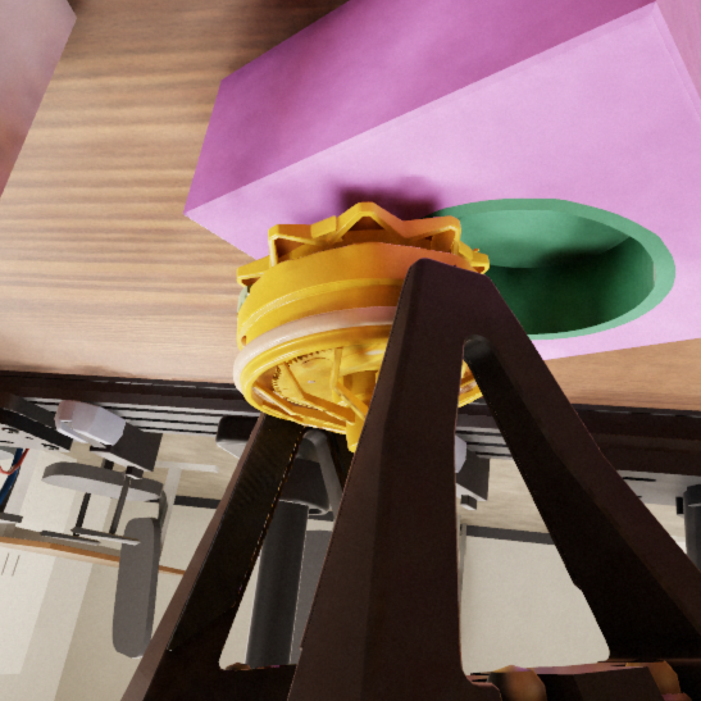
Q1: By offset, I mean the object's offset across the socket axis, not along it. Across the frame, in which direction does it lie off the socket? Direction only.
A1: left
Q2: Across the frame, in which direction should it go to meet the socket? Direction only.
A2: right
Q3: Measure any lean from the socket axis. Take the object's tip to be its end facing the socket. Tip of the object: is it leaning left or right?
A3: Left.
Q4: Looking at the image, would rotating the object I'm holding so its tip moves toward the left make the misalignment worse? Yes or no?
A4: Yes
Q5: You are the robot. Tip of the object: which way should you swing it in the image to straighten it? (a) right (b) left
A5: a
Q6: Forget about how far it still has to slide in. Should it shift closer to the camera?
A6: No
